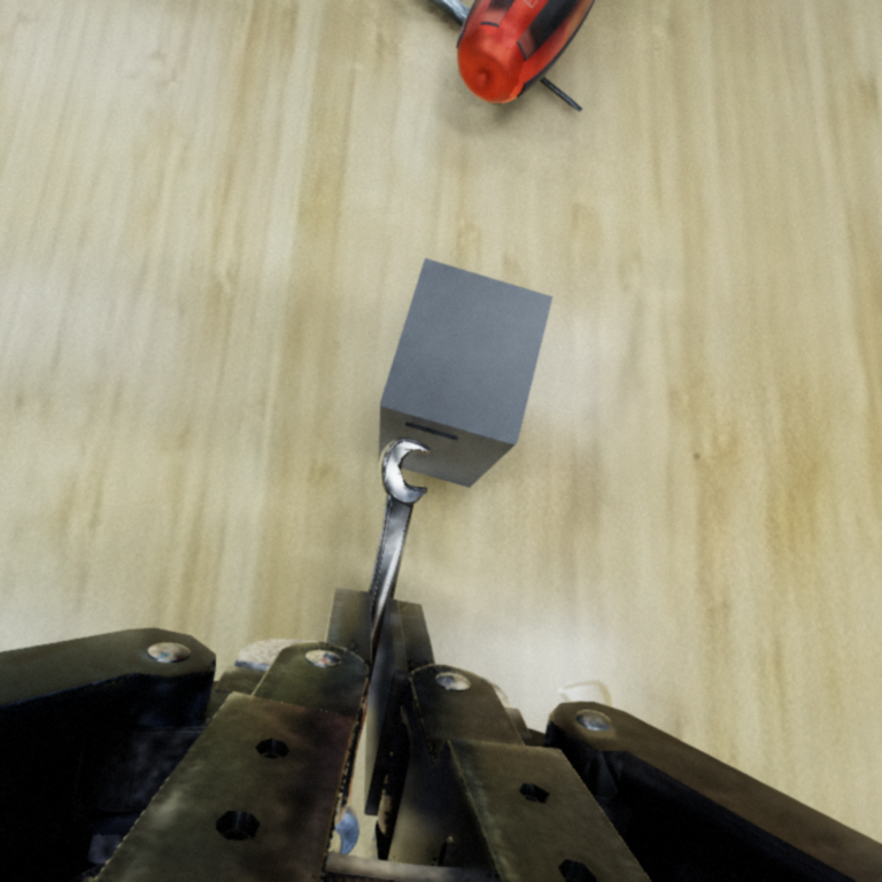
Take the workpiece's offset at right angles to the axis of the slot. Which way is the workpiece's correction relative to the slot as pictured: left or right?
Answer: Right
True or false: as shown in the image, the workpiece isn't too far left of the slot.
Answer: False
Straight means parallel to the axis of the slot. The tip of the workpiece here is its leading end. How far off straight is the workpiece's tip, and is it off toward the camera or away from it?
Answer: 15°, toward the camera
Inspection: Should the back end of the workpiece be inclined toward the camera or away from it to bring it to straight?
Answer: The back end should be inclined 15° toward the camera.
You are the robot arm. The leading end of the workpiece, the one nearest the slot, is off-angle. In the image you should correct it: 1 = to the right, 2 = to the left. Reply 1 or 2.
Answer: 1
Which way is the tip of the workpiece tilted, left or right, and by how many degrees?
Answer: Left, 4 degrees
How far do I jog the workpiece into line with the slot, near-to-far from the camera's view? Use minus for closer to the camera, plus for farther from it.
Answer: +3.4 mm
